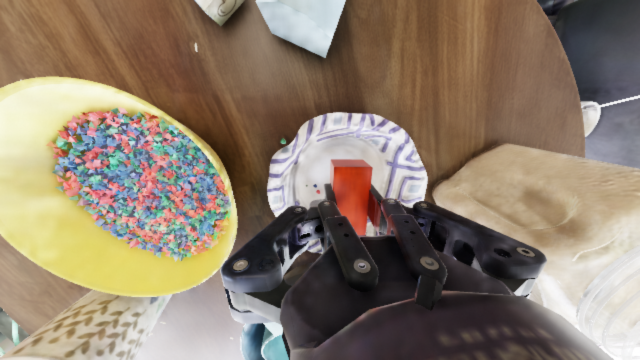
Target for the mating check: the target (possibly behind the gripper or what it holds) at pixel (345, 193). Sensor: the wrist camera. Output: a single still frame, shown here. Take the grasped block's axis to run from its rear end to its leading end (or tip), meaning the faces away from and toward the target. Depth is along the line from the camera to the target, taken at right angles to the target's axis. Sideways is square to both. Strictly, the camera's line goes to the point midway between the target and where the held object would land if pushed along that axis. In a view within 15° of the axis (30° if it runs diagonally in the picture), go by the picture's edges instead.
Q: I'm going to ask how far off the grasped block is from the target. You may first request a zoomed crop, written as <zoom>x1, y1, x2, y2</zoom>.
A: <zoom>220, 50, 440, 270</zoom>
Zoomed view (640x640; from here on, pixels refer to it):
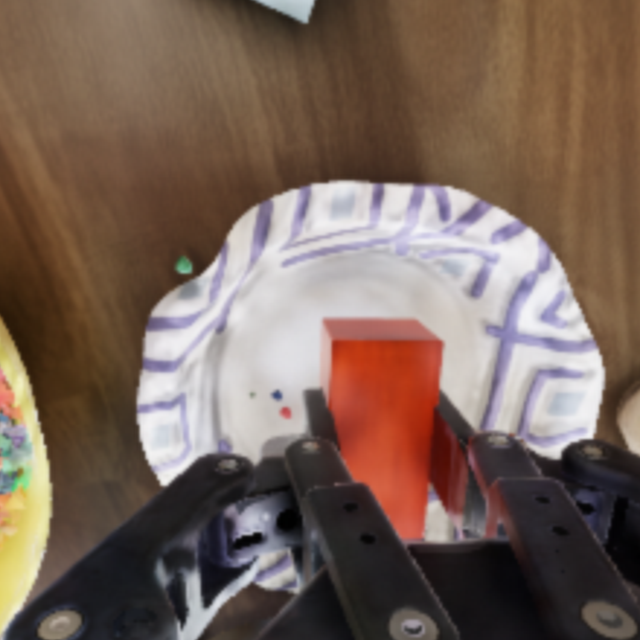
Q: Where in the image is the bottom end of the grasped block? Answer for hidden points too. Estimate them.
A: (363,409)
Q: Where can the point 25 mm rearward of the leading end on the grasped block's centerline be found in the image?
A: (379,441)
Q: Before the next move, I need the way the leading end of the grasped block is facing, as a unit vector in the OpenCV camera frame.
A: [-0.05, -0.31, 0.95]
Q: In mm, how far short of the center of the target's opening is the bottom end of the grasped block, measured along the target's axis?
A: 5.5 mm
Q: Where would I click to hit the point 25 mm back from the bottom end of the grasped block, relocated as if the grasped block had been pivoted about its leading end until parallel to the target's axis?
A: (380,445)
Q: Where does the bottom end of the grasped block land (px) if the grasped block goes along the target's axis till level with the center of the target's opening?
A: (360,402)
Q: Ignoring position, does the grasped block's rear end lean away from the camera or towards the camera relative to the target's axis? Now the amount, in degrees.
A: towards, 3.0°
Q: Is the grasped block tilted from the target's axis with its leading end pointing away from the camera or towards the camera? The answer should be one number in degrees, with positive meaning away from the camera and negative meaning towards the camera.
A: +3.0
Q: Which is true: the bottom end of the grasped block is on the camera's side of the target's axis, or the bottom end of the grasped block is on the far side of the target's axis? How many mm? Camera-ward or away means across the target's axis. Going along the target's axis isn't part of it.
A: camera's side, 5.6 mm
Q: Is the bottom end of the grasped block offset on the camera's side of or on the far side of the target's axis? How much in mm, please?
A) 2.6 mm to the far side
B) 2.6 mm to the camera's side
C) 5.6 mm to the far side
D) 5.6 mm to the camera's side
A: D
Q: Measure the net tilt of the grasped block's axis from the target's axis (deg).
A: 3.0°
